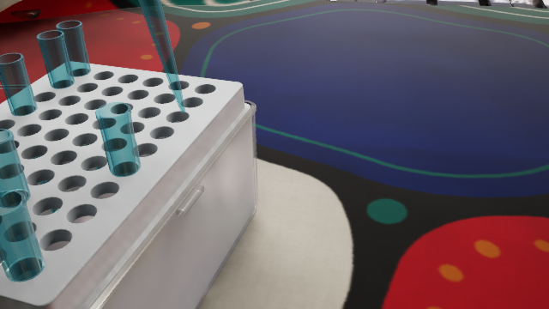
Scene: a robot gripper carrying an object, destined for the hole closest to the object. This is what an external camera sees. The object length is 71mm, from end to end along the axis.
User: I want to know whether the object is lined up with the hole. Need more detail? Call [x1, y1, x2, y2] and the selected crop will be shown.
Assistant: [90, 0, 240, 150]
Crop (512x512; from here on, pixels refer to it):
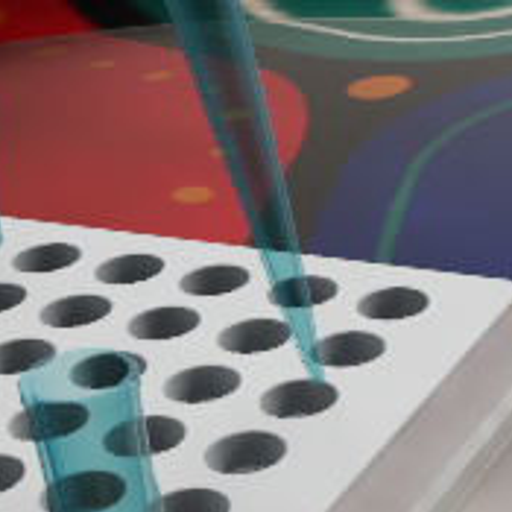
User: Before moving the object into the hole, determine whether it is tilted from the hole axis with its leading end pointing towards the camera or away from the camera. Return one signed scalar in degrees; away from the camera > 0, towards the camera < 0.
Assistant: -12
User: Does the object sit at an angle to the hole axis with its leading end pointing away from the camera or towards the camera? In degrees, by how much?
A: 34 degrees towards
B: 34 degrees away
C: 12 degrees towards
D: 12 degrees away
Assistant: C
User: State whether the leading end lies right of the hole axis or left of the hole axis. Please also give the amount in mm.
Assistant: 2.2 mm right
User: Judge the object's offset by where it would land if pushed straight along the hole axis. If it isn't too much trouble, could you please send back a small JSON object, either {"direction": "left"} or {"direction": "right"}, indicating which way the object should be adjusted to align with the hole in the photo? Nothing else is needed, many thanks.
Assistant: {"direction": "left"}
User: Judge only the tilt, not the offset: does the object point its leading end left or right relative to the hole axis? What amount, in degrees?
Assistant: 9 degrees right
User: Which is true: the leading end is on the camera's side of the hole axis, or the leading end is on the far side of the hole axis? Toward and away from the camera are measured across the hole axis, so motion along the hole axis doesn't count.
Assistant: Far side
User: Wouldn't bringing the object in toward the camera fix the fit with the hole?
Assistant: Yes
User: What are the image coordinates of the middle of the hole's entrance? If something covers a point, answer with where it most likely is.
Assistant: [298, 397]
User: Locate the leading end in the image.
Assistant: [318, 381]
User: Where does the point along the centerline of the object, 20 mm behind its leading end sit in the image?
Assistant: [257, 180]
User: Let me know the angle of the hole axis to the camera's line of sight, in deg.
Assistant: 62
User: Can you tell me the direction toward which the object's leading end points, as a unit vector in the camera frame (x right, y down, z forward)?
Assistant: [0.22, 0.90, 0.37]
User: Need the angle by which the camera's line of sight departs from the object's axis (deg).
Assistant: 75
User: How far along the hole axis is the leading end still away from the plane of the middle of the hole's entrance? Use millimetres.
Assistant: 0.9 mm
